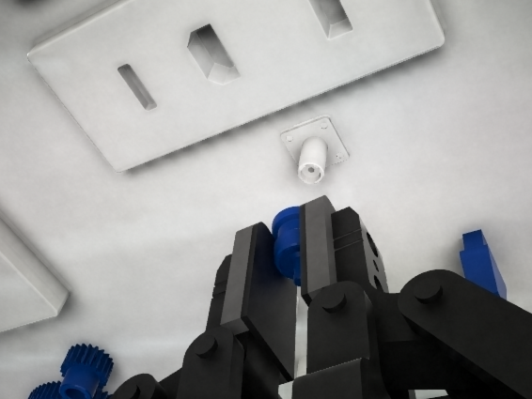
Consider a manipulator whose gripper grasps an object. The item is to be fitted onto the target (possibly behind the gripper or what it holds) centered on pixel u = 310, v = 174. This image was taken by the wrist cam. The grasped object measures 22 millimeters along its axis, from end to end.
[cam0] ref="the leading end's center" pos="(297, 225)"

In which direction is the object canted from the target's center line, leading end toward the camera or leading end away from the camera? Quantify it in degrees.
1.4° away
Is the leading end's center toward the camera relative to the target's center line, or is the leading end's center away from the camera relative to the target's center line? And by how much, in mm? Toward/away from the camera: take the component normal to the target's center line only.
4.1 mm toward
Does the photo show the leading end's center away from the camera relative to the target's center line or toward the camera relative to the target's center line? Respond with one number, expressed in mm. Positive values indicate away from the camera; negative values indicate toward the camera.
-4.1
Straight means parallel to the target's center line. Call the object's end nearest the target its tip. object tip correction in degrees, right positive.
8.1
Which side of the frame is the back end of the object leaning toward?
Right
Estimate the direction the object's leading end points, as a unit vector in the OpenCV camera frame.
[0.02, -0.60, 0.80]
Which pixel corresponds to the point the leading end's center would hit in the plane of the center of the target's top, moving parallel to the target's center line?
(308, 162)
